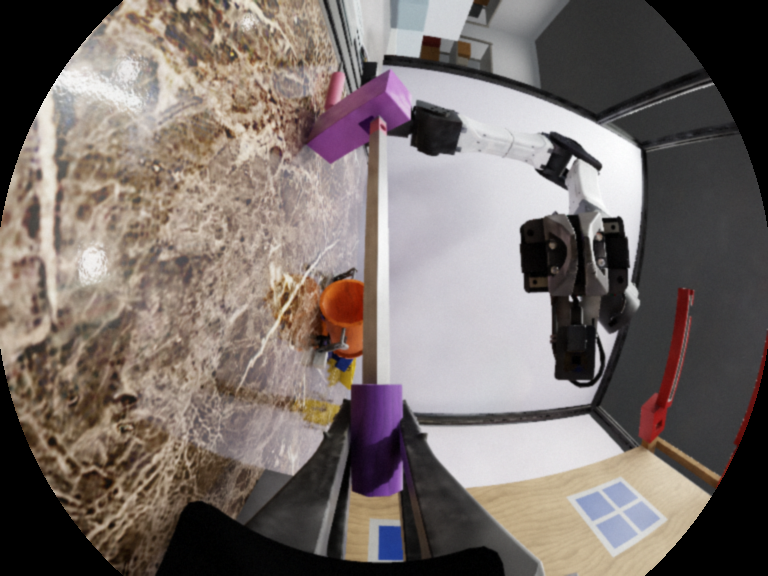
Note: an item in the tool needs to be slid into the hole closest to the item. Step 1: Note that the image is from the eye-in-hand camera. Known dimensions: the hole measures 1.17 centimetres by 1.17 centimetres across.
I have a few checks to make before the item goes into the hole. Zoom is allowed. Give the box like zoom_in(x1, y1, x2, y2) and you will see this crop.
zoom_in(330, 70, 430, 170)
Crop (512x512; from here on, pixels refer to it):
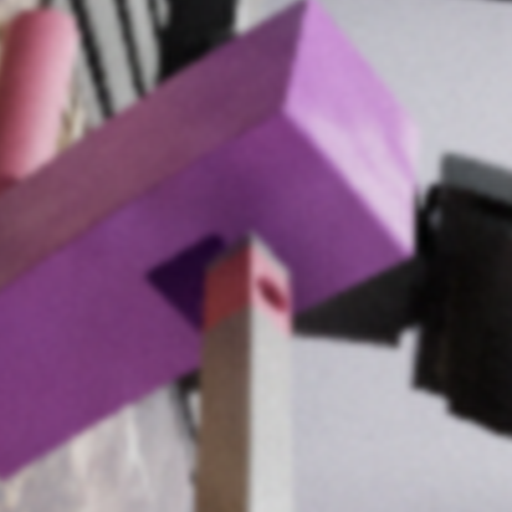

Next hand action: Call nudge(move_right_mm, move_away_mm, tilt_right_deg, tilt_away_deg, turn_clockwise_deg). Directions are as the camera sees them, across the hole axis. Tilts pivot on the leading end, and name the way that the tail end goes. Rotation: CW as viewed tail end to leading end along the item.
nudge(-3.7, 8.9, -5, 1, 2)

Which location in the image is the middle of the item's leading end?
(247, 243)

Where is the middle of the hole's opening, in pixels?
(207, 284)

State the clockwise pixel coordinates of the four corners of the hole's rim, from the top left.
(141, 275), (214, 231), (273, 294), (200, 334)

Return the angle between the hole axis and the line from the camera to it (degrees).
35

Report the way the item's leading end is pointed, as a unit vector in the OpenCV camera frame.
[0.00, -0.93, 0.36]

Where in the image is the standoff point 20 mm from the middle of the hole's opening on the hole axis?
(185, 378)

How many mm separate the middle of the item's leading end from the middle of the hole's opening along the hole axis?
2.2 mm

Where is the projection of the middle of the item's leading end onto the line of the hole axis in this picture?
(204, 293)

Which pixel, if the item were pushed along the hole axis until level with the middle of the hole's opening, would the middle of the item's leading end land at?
(249, 234)

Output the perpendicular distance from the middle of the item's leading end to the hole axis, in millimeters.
9.7
